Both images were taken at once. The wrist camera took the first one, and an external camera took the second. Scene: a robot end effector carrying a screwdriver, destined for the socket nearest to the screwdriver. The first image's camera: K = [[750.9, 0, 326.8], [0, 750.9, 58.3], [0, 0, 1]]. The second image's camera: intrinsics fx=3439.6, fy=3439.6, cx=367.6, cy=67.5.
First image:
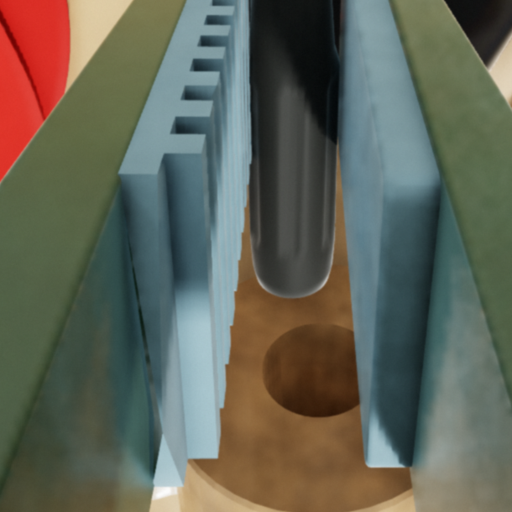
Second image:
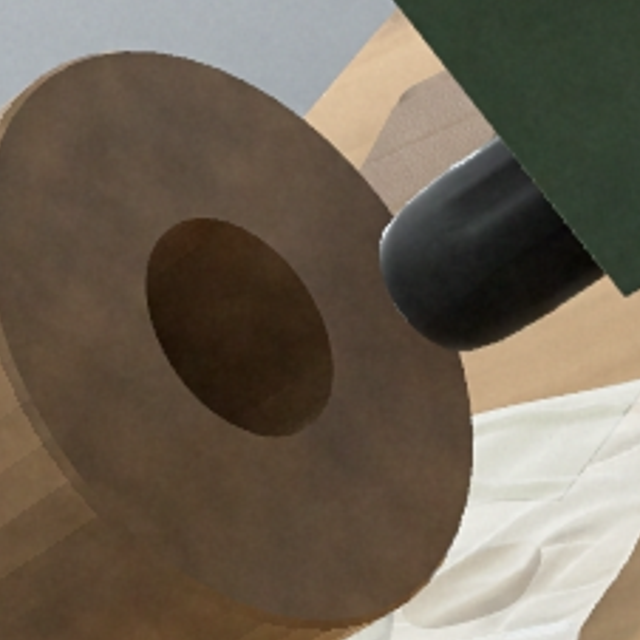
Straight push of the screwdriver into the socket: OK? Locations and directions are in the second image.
Not yet. Shift the screwdriver 4 mm up in the image and 4 mm closer to the camera. Then slide it straight in.
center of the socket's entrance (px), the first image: (319, 367)
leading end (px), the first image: (292, 277)
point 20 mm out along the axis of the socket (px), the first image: (318, 243)
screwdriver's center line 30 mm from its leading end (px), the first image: (291, 69)
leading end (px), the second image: (427, 290)
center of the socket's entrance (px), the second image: (241, 326)
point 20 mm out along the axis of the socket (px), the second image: (461, 175)
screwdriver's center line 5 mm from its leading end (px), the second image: (482, 252)
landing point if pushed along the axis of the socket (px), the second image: (313, 365)
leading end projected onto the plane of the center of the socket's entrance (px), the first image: (294, 338)
